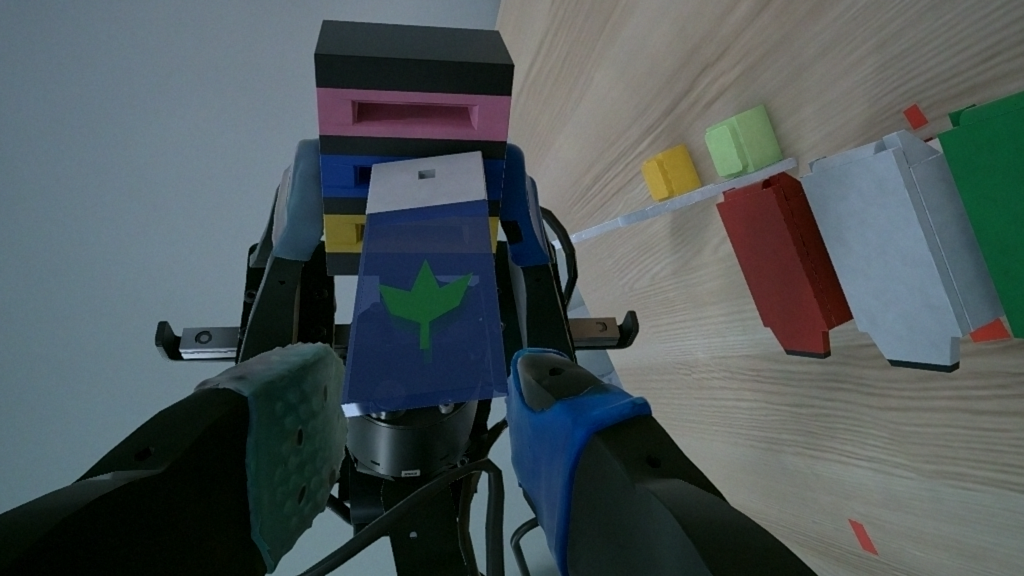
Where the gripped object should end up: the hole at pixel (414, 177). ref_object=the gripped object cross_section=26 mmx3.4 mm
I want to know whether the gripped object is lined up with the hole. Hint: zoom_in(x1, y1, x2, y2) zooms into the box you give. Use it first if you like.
zoom_in(190, 140, 600, 550)
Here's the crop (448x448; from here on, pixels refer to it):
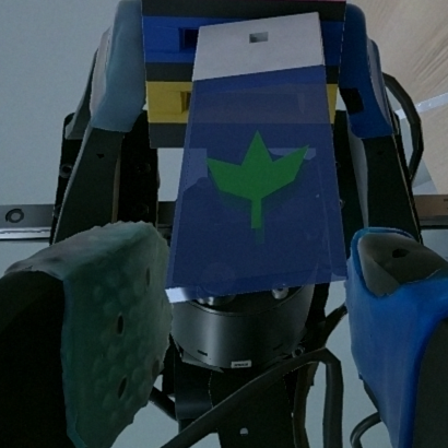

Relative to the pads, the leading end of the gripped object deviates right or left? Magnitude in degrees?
Left, 3°

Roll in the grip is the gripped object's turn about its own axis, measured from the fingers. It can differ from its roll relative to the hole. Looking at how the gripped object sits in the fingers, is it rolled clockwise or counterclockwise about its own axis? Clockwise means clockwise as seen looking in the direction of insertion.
Counterclockwise

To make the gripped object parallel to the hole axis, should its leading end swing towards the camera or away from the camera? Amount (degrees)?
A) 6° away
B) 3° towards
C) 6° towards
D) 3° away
D

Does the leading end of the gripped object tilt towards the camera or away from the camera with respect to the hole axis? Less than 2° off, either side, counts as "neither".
Towards

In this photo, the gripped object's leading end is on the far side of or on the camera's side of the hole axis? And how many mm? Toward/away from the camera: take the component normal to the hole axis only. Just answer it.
Camera's side, 4.3 mm

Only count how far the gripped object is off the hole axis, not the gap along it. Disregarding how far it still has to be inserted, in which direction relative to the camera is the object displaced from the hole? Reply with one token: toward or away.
toward

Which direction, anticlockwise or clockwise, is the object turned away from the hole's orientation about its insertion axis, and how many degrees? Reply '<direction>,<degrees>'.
anticlockwise,11

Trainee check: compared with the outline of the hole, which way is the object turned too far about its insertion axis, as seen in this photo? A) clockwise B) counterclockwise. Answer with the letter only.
B

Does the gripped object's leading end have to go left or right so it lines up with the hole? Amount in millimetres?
Left, 3.6 mm

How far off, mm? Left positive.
-3.6 mm

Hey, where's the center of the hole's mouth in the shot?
(245, 41)

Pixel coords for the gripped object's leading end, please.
(260, 25)

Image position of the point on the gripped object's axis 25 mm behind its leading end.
(259, 88)

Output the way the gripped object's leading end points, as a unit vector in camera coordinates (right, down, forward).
[-0.09, -0.62, 0.78]

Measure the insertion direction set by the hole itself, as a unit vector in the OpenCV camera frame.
[-0.14, -0.58, 0.80]

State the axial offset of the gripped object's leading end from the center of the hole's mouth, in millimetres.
1.4 mm

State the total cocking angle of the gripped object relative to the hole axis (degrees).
4°
